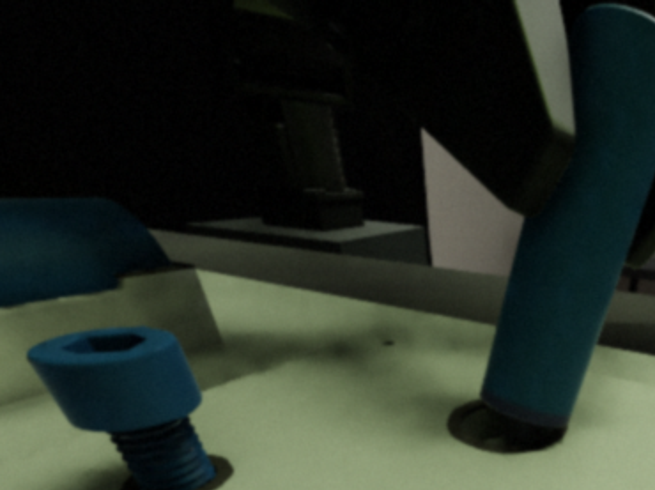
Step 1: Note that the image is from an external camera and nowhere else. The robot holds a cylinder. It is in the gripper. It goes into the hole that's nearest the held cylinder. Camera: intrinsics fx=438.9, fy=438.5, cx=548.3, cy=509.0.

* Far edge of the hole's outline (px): (508, 401)
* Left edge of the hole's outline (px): (459, 419)

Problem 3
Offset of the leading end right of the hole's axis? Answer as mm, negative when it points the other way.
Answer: 2.9

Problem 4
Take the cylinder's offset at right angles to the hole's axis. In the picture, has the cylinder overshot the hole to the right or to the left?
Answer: It has overshot to the right.

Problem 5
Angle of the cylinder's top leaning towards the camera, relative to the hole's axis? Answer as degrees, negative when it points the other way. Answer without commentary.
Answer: -12

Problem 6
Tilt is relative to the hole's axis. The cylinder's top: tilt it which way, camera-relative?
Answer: Toward the camera.
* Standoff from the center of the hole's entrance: 3.6 mm
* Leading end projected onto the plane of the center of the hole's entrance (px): (523, 429)
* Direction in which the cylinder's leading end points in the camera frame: [-0.31, 0.87, 0.40]
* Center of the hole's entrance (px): (507, 421)
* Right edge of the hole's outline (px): (554, 423)
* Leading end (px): (524, 410)

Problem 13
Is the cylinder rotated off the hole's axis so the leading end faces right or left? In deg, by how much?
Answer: 15° left

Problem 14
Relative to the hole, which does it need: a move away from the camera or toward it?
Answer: away
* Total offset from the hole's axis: 4.0 mm
